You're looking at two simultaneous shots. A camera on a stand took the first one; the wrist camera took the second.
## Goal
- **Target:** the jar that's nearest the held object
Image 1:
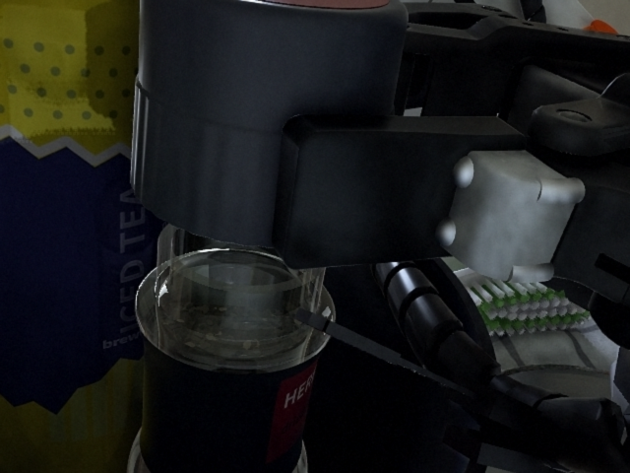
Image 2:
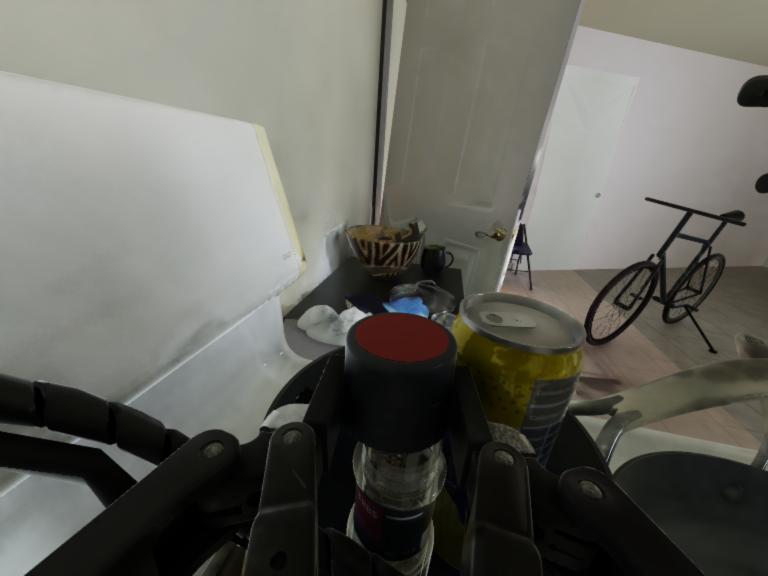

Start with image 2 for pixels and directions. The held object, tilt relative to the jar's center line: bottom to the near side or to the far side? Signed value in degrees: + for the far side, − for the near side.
-1

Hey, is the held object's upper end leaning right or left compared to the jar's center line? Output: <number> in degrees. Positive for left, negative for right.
1

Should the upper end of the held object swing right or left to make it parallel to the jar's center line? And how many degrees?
Right, 1°
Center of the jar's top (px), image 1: (244, 245)
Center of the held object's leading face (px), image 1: (259, 183)
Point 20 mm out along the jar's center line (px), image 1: (254, 150)
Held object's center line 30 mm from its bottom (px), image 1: (276, 9)
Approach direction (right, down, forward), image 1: [-0.15, 0.87, 0.47]
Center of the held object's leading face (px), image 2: (395, 407)
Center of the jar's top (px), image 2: (402, 437)
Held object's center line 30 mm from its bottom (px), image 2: (401, 343)
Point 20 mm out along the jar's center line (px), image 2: (407, 400)
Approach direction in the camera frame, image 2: [-0.07, 0.92, 0.38]
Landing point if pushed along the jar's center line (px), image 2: (392, 435)
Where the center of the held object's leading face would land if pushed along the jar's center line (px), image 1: (250, 256)
